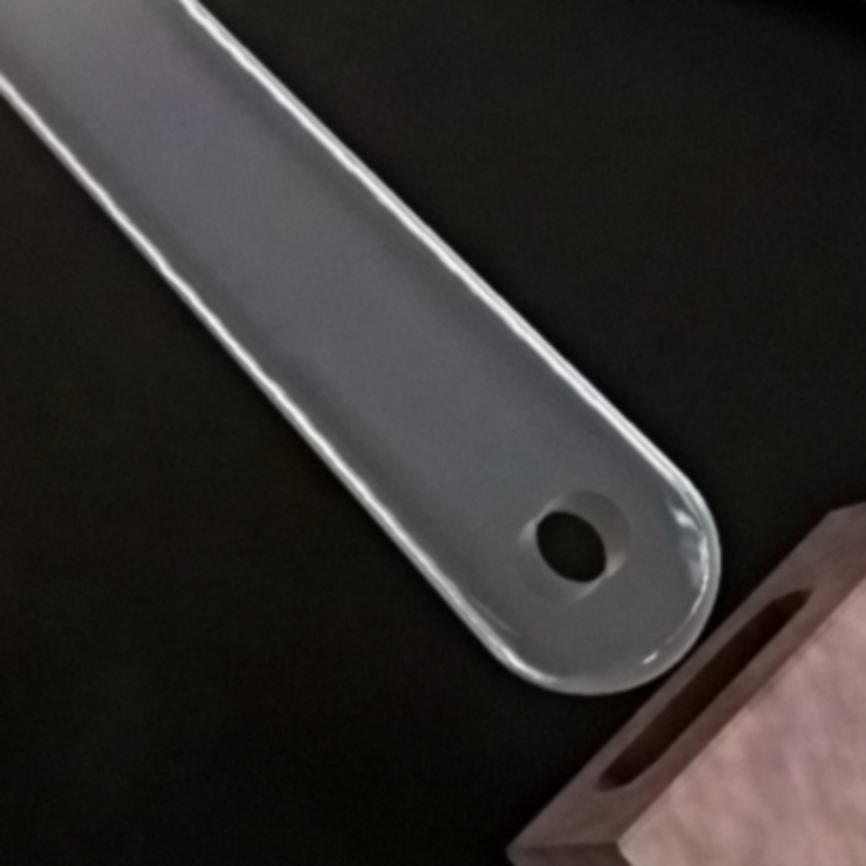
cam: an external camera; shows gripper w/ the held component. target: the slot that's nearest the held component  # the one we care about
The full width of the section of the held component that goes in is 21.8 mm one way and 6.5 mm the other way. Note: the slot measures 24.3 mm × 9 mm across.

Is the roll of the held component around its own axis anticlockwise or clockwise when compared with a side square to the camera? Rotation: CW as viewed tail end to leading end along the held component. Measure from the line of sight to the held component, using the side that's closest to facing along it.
anticlockwise
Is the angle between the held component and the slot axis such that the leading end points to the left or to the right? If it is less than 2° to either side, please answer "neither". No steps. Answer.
right
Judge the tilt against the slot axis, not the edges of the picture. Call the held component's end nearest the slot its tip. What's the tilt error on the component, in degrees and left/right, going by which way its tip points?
3° right
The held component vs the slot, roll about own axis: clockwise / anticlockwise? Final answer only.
clockwise
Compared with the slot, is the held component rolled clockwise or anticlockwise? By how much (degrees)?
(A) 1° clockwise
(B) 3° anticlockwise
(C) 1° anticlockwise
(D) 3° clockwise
D
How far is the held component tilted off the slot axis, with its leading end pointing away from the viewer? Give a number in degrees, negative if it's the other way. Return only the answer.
-10
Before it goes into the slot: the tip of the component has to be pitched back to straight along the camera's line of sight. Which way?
Away from the lens
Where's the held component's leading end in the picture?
(680, 659)
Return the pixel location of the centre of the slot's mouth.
(703, 688)
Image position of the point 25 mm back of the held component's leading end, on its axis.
(458, 430)
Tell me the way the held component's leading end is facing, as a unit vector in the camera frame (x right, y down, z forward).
[0.66, 0.70, -0.28]
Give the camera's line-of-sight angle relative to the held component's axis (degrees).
87
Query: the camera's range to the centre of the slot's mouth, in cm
21.4 cm
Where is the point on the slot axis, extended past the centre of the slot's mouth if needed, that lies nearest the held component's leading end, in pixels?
(678, 660)
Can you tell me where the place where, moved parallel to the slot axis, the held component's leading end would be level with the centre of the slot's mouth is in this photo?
(705, 686)
